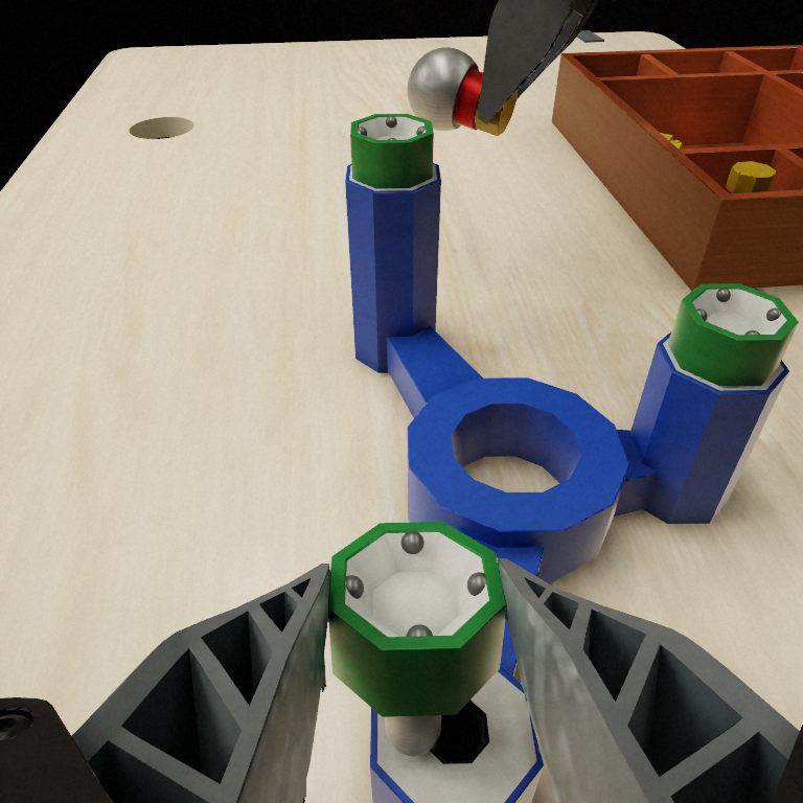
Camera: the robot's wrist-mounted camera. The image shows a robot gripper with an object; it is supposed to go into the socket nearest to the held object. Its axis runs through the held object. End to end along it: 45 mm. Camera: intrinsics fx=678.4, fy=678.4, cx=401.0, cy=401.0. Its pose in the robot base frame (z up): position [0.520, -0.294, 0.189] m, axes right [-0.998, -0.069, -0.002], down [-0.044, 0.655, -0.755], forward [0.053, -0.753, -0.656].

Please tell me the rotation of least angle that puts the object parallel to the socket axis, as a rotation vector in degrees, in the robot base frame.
[-10, 0, 0]

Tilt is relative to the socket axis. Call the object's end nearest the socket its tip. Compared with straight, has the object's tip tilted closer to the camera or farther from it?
Closer to the camera.
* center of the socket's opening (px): (454, 728)

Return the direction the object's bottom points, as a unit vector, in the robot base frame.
[-0.01, 0.18, -0.98]
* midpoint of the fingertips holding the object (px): (415, 603)

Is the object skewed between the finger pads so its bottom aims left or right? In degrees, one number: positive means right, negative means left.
0

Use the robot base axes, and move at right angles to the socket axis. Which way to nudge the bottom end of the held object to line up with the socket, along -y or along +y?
-y

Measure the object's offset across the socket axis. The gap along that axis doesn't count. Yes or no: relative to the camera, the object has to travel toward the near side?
No

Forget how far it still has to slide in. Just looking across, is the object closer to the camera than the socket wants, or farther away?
closer
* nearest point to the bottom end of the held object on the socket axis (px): (455, 722)

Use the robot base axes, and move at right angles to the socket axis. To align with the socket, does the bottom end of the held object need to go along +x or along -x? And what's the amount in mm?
-x, 8.8 mm
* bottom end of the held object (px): (412, 734)
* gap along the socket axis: 3.0 mm
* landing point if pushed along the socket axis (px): (412, 741)
